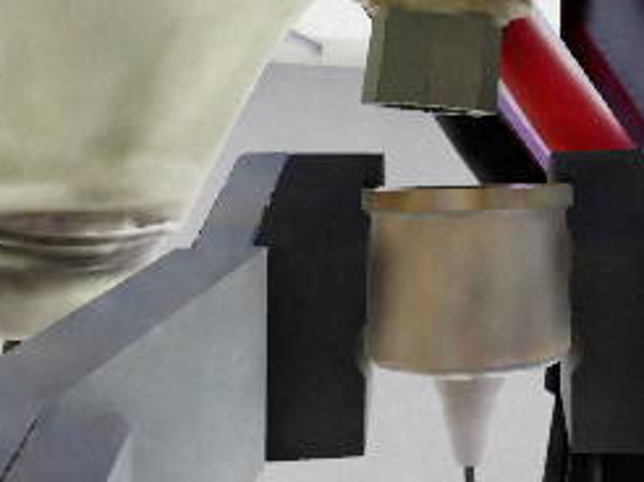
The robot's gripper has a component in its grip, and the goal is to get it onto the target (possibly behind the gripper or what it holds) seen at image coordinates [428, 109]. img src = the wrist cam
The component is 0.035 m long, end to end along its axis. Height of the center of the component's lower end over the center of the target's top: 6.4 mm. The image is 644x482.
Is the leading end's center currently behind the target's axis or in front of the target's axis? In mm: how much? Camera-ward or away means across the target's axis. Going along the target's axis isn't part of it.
Unclear from this view: probably between 18 mm in front and 0 mm. I'd look again from closer, or from another side.
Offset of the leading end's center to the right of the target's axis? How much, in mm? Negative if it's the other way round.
4
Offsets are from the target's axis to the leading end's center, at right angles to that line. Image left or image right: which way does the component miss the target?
Image right
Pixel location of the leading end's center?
(467, 186)
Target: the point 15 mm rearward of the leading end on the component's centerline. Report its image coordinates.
(468, 394)
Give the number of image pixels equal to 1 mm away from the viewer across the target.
0.6
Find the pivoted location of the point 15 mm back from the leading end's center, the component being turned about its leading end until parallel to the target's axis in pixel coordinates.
(451, 393)
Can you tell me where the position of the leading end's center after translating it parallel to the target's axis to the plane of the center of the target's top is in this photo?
(472, 111)
